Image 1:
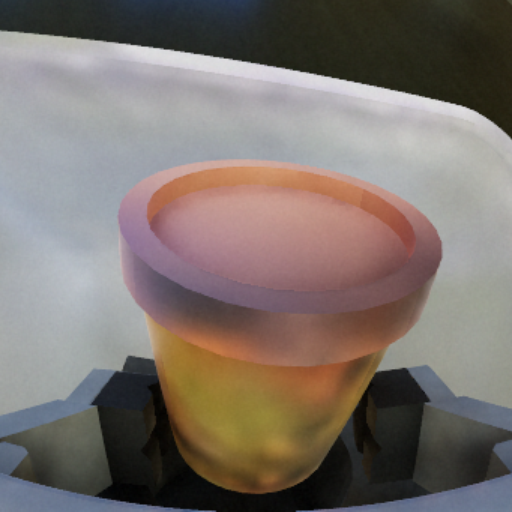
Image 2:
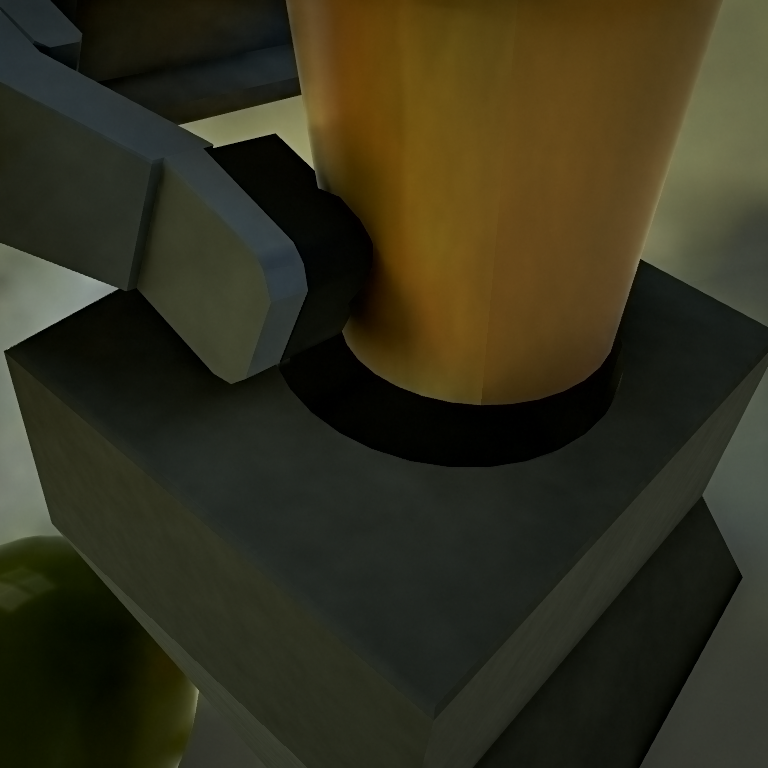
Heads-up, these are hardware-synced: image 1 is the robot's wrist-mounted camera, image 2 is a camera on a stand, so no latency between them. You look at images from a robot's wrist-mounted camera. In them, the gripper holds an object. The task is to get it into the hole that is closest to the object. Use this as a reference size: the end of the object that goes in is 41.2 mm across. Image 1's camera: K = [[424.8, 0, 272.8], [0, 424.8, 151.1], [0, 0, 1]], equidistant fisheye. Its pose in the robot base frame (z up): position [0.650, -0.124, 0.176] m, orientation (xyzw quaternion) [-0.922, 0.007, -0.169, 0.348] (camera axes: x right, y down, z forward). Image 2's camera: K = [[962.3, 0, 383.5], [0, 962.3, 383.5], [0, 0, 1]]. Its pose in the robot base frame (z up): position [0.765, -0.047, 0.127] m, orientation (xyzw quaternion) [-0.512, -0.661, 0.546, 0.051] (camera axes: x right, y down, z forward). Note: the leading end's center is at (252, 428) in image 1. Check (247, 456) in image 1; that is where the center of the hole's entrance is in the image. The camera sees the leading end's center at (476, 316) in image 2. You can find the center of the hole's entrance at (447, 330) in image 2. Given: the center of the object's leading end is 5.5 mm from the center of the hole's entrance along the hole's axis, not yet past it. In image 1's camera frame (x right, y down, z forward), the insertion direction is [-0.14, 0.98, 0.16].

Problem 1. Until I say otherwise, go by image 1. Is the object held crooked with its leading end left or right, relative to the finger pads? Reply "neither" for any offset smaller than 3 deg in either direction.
Left
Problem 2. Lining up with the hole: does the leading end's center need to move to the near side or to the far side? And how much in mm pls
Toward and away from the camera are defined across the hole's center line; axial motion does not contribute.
4 mm to the near side
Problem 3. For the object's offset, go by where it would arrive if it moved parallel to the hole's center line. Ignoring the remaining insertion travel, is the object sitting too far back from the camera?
Yes.
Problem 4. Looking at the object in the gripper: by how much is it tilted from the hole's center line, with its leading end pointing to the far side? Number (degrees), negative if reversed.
7
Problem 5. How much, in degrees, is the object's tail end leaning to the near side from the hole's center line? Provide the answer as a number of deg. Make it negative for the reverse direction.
7
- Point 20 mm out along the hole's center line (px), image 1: (258, 395)
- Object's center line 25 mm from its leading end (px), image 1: (263, 352)
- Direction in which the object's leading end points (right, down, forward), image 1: [-0.11, 0.95, 0.29]
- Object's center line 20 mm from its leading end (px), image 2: (487, 172)
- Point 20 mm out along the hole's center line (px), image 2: (468, 205)
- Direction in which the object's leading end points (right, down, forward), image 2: [0.00, 0.77, 0.63]
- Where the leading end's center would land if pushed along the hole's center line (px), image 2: (470, 347)
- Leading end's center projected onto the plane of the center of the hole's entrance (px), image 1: (249, 443)
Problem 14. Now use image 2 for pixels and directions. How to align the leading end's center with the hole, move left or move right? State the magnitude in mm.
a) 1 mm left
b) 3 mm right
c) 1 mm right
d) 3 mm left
d
